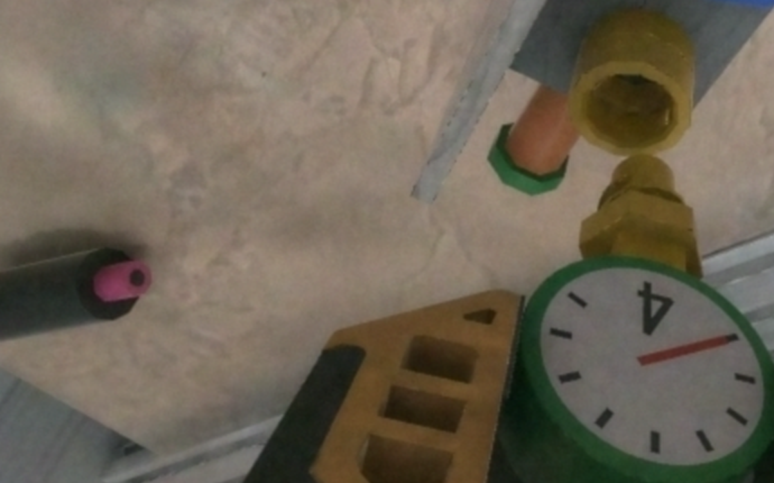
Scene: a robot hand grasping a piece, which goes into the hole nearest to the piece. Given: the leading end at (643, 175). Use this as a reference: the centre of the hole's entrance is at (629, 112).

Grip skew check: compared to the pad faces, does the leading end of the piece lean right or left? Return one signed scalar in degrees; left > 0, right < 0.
1
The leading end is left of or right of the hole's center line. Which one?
right
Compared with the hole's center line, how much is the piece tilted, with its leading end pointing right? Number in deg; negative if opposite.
-4
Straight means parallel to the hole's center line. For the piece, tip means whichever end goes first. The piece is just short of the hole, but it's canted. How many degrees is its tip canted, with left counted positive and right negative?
+4°
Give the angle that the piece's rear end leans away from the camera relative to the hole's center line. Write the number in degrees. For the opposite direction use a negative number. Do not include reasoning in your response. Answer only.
-6
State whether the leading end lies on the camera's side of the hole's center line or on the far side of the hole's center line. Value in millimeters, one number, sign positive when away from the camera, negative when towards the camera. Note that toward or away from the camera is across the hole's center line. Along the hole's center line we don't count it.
10.2
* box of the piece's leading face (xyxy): [612, 151, 673, 199]
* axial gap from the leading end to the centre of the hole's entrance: 10.2 mm
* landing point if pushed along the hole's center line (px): (646, 146)
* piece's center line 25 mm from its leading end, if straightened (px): (632, 256)
